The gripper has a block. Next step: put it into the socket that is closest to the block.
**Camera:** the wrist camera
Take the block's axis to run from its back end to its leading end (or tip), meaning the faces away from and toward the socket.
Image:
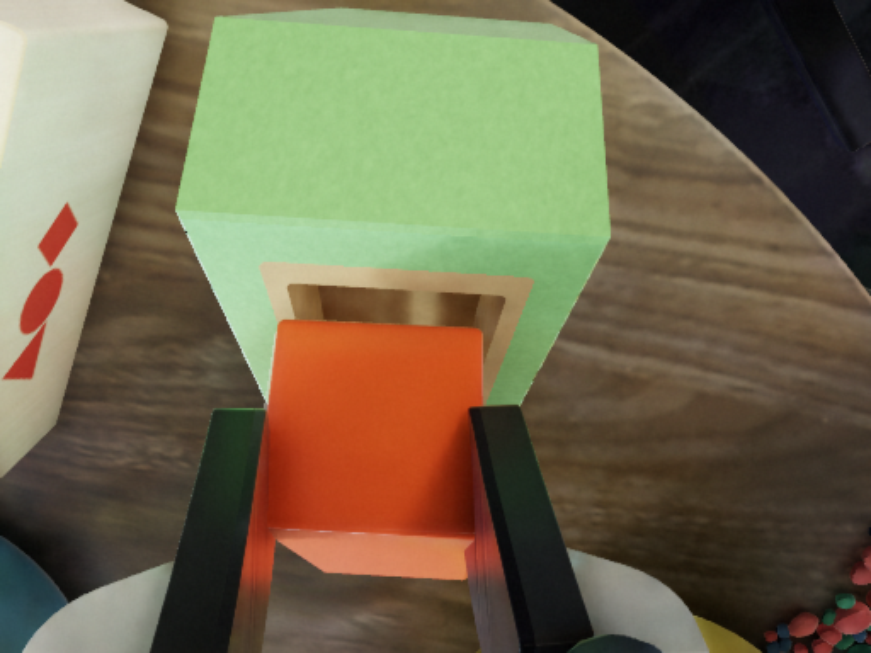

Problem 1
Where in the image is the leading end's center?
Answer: [393, 389]
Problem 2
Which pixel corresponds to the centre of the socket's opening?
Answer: [394, 366]
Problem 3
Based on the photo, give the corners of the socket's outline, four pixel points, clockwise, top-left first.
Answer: [285, 282], [507, 295], [465, 420], [320, 413]
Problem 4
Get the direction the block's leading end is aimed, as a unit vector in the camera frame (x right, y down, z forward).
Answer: [0.05, -0.92, 0.40]
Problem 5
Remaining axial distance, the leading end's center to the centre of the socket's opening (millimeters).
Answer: 3 mm
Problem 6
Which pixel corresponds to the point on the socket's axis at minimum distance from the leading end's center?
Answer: [393, 382]
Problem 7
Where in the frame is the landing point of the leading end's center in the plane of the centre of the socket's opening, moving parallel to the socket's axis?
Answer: [393, 373]
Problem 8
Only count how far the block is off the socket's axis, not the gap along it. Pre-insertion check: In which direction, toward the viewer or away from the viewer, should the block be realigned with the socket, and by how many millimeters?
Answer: Toward the viewer, 4 mm
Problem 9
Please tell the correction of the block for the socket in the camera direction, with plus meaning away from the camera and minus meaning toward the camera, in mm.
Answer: -4 mm
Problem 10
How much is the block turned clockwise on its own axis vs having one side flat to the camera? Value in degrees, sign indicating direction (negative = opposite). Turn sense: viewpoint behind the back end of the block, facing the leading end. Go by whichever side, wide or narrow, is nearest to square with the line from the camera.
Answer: -5
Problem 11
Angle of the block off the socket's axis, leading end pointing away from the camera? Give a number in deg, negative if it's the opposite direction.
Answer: 0
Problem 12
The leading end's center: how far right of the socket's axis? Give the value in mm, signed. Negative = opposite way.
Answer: 0
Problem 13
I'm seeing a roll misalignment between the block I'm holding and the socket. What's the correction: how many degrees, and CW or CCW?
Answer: 4° CW
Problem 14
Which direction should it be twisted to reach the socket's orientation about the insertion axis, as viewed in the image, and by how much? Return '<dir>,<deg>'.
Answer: clockwise,4
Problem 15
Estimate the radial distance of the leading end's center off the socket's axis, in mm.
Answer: 4
